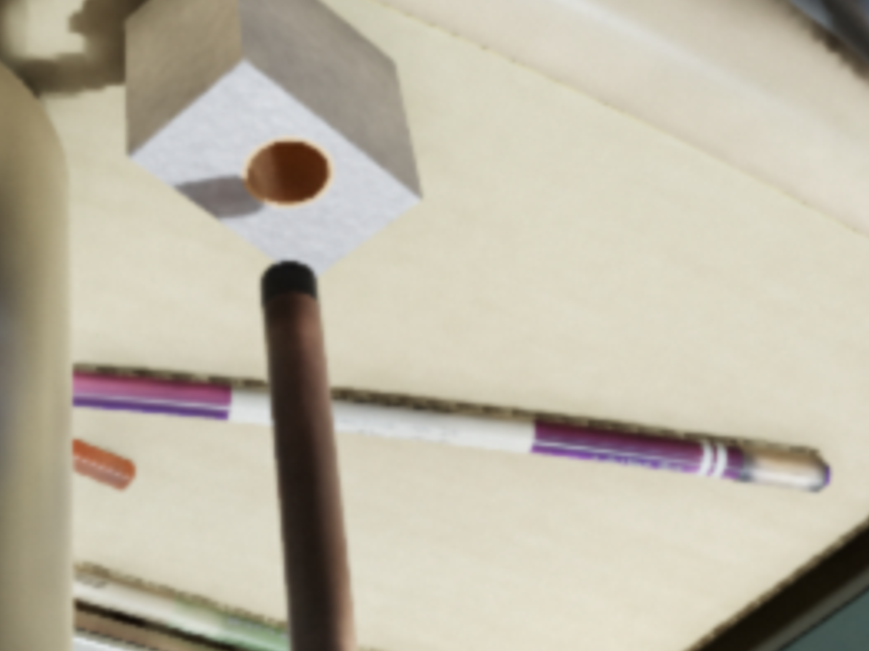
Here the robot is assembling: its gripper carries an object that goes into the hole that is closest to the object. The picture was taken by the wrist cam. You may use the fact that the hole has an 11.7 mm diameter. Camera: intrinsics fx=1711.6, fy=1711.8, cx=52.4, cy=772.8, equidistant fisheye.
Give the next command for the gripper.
Tilt the object's back end 3.2° towards the camera, pivoting on its leading end. Move the object 2 mm right and 4 mm towards the camera. Then slide it straight in.

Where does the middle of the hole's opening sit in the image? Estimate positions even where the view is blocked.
x=288, y=172

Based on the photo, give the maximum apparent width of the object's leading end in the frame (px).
57 px

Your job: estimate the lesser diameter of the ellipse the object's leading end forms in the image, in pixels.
40 px

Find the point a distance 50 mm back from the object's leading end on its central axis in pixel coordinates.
x=317, y=577

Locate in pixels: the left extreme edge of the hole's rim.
x=247, y=176

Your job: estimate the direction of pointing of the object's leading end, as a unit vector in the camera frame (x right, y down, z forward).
[0.01, -0.88, 0.47]

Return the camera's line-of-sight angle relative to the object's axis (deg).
45.4°

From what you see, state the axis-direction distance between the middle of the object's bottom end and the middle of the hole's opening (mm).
18 mm

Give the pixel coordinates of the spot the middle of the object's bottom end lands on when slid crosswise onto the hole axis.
x=297, y=255

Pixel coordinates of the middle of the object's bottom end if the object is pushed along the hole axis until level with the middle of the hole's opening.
x=279, y=193

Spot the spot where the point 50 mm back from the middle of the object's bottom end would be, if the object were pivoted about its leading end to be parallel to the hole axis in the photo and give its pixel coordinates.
x=313, y=564
